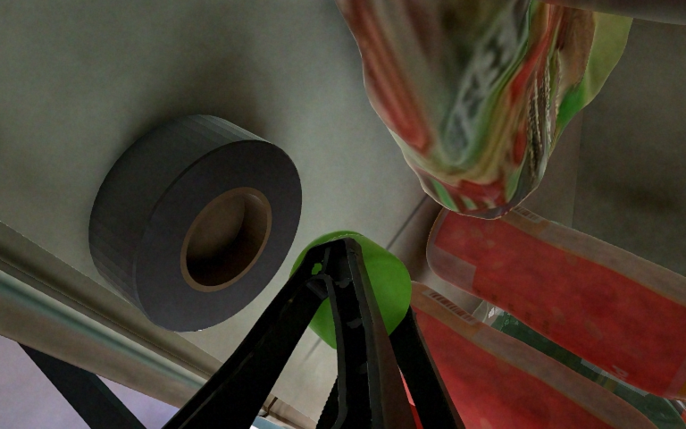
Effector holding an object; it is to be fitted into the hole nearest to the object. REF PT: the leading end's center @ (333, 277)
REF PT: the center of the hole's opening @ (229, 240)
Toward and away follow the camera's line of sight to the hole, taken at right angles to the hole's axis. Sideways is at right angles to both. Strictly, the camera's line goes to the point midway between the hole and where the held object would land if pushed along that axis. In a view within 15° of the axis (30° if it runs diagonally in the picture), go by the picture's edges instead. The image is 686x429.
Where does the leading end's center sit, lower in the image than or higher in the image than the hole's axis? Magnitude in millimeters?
7.6 mm higher

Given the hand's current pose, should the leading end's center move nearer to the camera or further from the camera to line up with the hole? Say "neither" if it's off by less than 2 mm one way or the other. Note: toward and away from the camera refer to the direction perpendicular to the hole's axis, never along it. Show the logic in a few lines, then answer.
Leading end at (333, 277), hole at (229, 240)
Gap along the axis ≈ 36.0 mm
Pushed straight in, it lands at (249, 224)
Its miss has a component of 7.5 px further from the camera
Scale that way ≈ 2.01 px/mm
Offset = 7.5 / 2.01 = 3.7 mm
So: nearer

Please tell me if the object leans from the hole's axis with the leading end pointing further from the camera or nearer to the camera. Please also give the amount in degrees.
21 deg further

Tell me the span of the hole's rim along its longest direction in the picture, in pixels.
104

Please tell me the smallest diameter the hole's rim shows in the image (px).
66

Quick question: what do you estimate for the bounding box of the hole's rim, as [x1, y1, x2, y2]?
[186, 193, 267, 286]

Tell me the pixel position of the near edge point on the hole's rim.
(198, 221)

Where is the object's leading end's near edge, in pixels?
(299, 252)

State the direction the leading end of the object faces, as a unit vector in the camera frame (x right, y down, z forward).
[-0.53, -0.31, 0.79]

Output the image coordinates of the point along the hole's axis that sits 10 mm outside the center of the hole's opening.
(250, 255)

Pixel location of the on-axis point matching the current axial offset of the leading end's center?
(312, 296)
